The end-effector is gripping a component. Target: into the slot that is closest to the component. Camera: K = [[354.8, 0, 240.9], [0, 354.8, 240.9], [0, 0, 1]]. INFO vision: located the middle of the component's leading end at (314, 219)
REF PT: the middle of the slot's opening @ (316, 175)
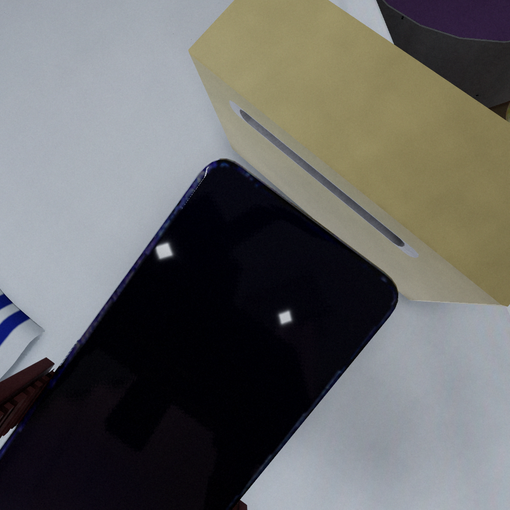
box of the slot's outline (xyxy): [238, 106, 407, 248]
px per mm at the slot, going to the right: 2.8
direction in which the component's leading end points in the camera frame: [0.60, -0.80, -0.09]
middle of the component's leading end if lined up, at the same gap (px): (288, 205)
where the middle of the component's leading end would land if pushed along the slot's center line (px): (346, 184)
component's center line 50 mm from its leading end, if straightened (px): (205, 336)

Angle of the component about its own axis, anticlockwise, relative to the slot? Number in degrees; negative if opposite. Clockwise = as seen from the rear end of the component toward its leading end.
-13.2

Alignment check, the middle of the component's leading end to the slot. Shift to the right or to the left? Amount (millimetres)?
left, 9.2 mm

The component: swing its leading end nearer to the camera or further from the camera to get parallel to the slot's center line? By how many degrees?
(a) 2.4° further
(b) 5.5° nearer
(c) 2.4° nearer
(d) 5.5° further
d

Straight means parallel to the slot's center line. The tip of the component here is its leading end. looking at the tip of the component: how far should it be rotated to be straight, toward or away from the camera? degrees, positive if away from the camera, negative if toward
+5.5°

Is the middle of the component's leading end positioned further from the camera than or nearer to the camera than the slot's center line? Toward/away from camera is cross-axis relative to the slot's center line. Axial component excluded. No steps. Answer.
nearer

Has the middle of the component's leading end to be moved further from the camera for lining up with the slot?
yes

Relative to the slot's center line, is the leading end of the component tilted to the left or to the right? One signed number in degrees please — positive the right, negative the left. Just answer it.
-5.5

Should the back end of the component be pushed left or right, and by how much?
Left, 5.5°
